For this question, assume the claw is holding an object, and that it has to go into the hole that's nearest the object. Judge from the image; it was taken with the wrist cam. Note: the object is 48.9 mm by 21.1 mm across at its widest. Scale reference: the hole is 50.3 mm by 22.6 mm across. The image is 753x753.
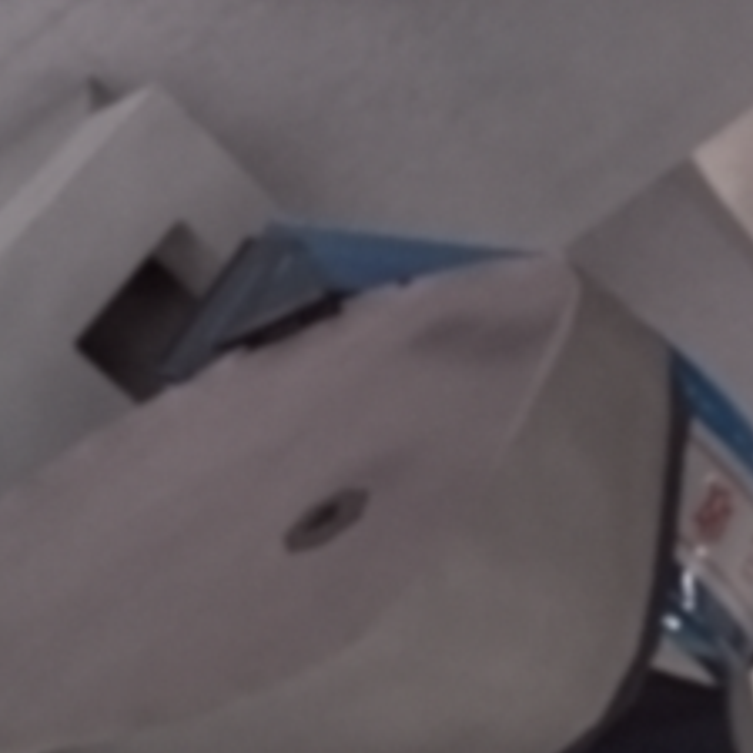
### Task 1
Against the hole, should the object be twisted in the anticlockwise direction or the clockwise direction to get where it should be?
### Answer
clockwise

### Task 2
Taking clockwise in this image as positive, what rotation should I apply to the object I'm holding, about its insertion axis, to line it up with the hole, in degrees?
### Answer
+4°

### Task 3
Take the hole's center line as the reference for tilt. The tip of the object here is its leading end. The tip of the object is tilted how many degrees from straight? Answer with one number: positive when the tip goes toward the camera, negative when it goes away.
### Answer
+4°
